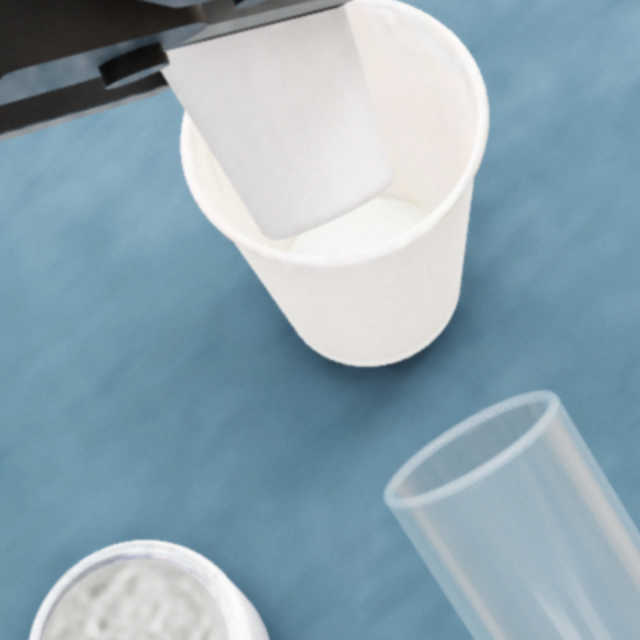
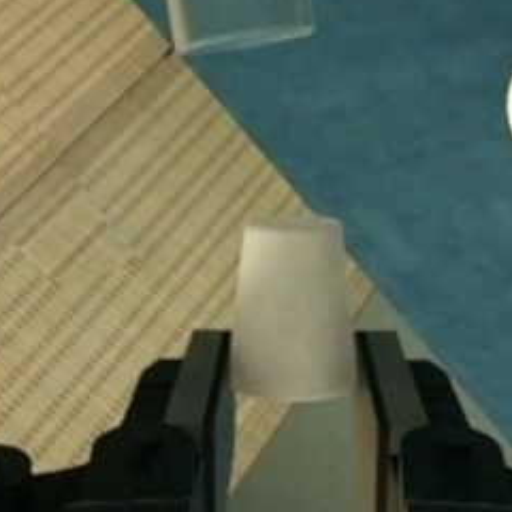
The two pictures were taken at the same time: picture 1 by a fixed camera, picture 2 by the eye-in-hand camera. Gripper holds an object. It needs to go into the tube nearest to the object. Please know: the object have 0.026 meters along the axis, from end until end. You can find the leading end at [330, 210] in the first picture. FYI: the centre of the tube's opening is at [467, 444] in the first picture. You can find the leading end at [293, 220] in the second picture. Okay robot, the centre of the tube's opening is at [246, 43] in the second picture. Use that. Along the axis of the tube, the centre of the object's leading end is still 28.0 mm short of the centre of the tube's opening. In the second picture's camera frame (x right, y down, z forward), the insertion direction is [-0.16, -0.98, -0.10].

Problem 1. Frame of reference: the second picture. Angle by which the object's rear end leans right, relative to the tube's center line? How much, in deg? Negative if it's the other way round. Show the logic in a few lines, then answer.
Leading end at [293, 220]
20 mm back along its center line: [292, 345]
If it were straight, that would be at [313, 343]
The difference has a component of 20.9 px left
At about 6.3 px/mm, that's 20.9 / 6.3 = 3.3 mm
Its rear end leans asin(3.3 / 20) = 9° that way, so its leading end points right
Final answer: -9

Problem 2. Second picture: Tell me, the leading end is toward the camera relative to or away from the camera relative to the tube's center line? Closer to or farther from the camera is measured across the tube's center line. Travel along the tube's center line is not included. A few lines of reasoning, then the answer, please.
The second picture: leading end at [293, 220], tube at [246, 43]
The first picture: leading end at [330, 210], tube at [467, 444]
Let g be the gap along the axis, d the offset away from the second picture's camera, and s the offset to the right in the second picture
s ≈ 2.9 mm
In the second picture it looks 28.2 mm out along the axis: 1.0 g + 0.06 d = 28.2
In the first picture it looks 0.9 mm across the axis (right is positive): 0.63 d - 0.78 s = 0.9
Solving: g = 27.9 mm, d = 5.0 mm
Final answer: Away

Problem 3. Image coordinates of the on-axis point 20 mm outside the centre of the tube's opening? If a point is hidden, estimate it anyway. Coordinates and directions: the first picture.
[366, 283]

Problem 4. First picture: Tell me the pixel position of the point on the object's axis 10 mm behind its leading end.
[290, 121]

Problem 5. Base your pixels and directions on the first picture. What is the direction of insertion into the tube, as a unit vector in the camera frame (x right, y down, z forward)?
[0.54, 0.82, 0.19]

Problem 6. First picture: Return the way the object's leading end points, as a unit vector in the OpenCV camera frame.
[0.42, 0.85, 0.30]

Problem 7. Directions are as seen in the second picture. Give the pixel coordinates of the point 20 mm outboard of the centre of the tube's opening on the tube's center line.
[267, 175]

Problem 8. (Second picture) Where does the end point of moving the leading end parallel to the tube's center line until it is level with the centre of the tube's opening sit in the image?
[265, 42]

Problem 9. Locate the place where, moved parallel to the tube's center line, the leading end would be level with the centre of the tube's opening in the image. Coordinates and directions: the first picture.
[467, 429]

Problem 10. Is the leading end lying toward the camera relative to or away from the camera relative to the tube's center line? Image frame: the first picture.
Away
